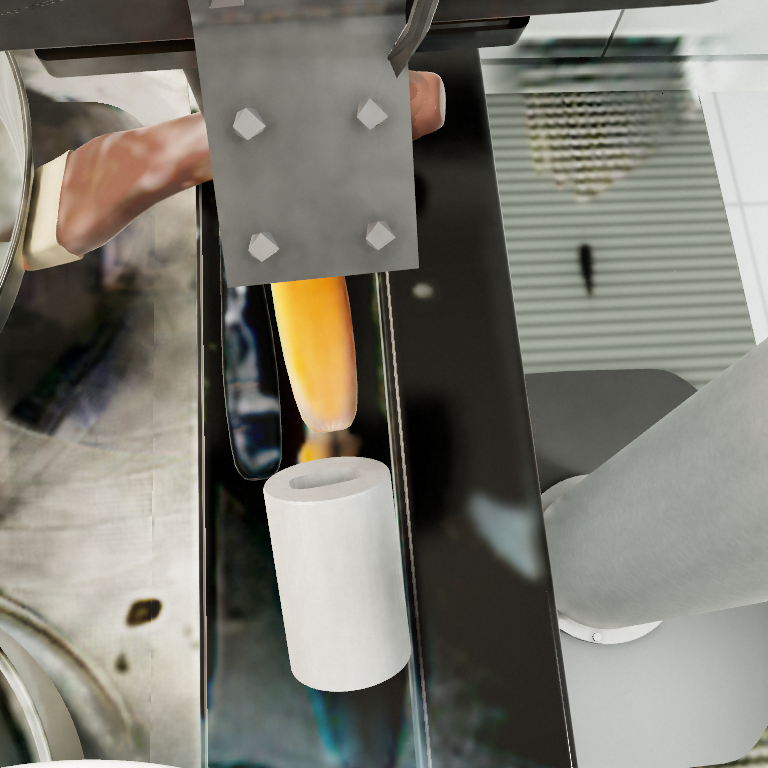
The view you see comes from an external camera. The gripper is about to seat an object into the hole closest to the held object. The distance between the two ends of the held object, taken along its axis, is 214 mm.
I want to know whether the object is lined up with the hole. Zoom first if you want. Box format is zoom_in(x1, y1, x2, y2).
zoom_in(200, 300, 460, 560)
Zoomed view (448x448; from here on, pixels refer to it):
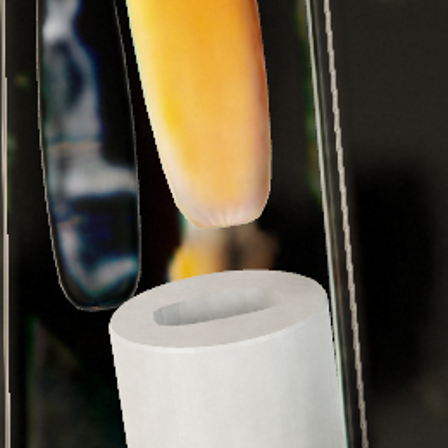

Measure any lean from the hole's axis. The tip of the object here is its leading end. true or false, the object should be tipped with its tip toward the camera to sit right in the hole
false

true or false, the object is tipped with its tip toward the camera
true

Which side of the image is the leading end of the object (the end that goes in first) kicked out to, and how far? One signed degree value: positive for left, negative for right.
-2°

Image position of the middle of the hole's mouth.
[218, 306]

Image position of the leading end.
[228, 225]

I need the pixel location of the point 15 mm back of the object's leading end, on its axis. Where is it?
[209, 115]

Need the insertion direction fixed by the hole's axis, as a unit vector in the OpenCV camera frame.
[0.11, 0.96, 0.24]

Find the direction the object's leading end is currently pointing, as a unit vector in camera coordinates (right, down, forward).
[0.17, 0.99, 0.01]

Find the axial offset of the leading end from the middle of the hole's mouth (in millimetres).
11

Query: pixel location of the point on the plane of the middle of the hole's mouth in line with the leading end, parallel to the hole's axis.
[238, 301]

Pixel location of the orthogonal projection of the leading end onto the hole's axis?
[207, 229]

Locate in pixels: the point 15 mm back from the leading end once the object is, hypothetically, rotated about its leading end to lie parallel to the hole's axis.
[214, 117]

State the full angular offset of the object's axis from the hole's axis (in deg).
14
